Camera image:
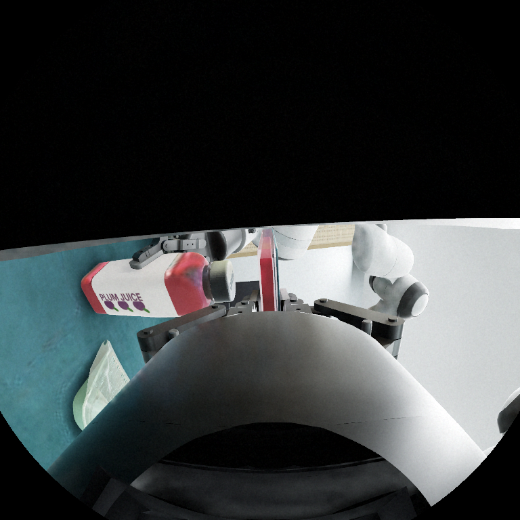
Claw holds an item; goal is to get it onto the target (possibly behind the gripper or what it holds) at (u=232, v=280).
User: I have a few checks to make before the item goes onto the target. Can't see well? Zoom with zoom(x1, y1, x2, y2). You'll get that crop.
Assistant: zoom(170, 210, 350, 390)
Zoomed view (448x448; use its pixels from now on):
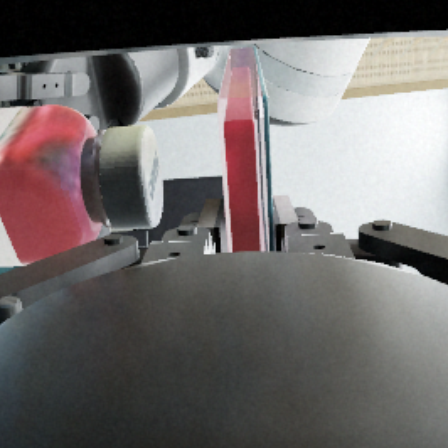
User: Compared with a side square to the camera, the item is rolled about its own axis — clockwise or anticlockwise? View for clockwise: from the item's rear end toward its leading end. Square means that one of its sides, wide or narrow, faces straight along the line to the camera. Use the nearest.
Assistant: anticlockwise
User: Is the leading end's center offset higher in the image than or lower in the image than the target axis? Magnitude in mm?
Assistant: lower, 0.3 mm
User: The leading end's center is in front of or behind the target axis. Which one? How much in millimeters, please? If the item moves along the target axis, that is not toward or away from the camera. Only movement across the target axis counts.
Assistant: Can't tell exactly from this view: somewhere between 5.0 mm in front and 11.0 mm behind. A closer look or another angle would help.
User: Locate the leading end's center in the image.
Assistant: (232, 171)
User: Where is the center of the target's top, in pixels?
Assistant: (154, 176)
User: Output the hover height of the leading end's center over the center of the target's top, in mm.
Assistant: 32.1 mm
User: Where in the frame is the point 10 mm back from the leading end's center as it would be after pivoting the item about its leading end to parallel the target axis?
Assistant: (256, 169)
